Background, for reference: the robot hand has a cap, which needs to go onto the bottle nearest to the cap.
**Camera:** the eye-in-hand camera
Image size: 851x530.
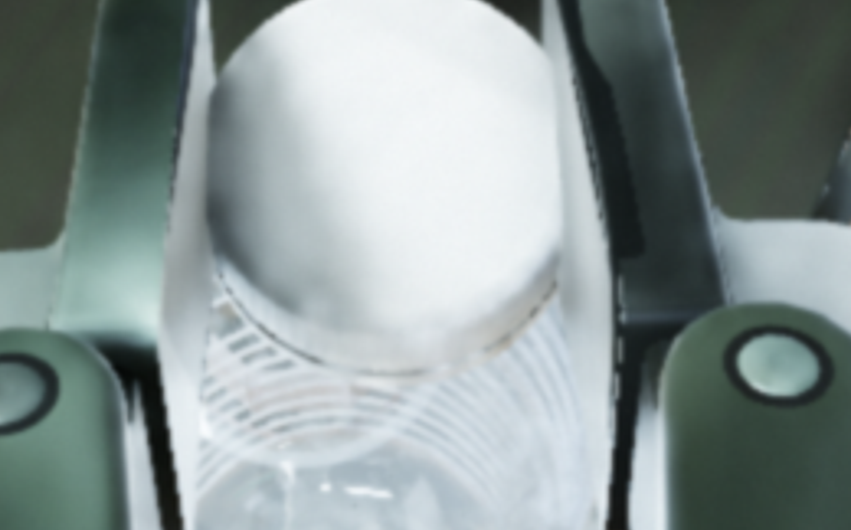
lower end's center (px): [391, 208]
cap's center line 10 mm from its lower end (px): [389, 155]
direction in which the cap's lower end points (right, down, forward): [0.01, 0.42, 0.91]
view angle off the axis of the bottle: 20°
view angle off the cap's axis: 22°
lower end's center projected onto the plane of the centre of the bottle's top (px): [390, 302]
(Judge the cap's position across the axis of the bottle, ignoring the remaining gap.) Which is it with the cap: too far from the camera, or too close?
Too close to the camera, 4.0 mm.
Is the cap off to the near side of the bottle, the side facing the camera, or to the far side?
near
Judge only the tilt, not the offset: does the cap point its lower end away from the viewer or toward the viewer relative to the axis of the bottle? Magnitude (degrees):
0°
